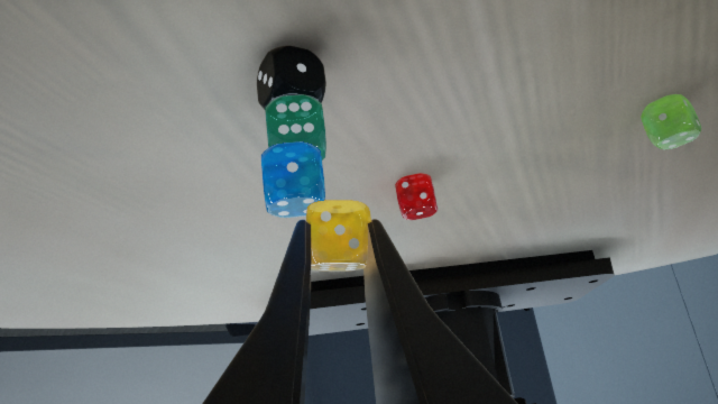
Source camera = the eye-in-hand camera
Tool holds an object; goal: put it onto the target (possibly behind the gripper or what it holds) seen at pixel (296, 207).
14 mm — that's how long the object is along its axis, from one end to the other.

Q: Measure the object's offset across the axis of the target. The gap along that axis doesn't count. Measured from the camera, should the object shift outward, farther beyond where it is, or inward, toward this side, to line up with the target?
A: Outward

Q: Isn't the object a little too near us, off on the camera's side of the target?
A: Yes

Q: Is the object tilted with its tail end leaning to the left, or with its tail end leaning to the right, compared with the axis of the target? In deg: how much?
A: Left, 6°

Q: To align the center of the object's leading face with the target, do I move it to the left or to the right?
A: Left

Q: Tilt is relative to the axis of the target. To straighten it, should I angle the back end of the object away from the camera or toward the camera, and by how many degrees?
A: Toward the camera, 8 degrees

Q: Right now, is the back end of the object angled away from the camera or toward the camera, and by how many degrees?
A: Away from the camera, 8 degrees

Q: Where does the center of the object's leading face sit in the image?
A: [337, 206]

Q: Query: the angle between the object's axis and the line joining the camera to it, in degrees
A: 75°

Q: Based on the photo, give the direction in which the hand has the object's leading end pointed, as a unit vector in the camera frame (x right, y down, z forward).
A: [-0.02, -0.97, 0.26]

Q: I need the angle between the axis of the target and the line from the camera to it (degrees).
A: 67°

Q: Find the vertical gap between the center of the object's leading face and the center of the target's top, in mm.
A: 2.3 mm

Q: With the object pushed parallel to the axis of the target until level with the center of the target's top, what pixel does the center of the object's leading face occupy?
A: [335, 197]

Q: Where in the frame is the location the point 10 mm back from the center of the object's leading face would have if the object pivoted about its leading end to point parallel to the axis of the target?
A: [342, 247]
